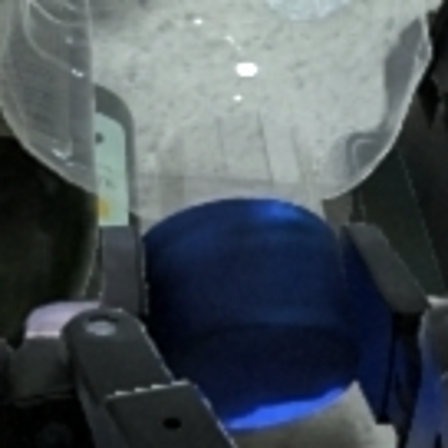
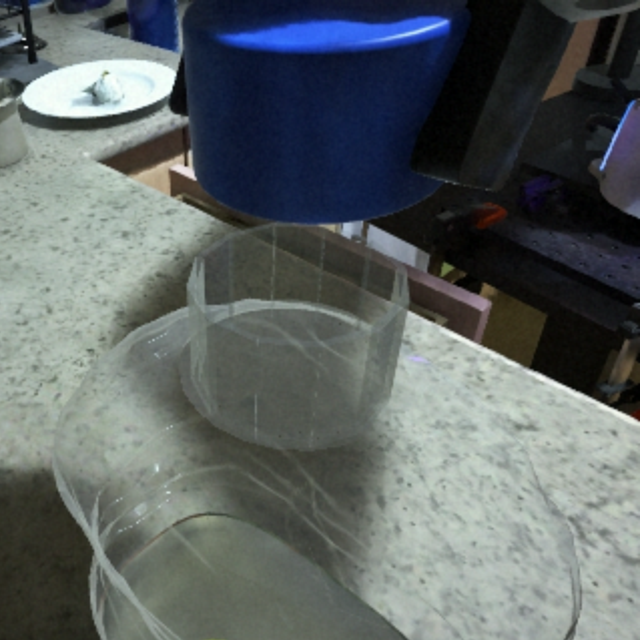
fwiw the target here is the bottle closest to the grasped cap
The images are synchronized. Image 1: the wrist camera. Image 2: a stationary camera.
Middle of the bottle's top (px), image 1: (243, 242)
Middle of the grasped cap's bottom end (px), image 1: (233, 261)
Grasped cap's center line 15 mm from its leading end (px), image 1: (241, 328)
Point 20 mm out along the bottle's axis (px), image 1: (255, 320)
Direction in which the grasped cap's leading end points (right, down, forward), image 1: [-0.03, -0.81, 0.58]
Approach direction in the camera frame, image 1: [-0.04, -0.79, 0.62]
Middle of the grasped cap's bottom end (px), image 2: (317, 161)
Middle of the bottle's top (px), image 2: (295, 276)
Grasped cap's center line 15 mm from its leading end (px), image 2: (321, 72)
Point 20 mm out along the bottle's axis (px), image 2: (302, 167)
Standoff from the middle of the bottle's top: 14.6 mm
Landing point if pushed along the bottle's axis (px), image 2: (311, 235)
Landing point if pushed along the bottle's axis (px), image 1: (225, 204)

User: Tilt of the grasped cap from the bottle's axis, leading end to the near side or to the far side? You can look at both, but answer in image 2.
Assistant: Far side

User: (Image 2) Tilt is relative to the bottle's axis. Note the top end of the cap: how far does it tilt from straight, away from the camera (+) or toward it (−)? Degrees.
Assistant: -2°

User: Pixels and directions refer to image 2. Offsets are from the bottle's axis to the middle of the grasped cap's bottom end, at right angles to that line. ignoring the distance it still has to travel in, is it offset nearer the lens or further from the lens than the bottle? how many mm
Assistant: further from the lens, 13.5 mm

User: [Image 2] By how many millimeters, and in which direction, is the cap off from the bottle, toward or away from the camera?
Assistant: 13.5 mm away from the camera

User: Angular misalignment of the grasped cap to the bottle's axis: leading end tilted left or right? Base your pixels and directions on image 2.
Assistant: Right

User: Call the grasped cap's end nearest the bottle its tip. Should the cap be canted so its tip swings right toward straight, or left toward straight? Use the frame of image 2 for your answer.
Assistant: Left
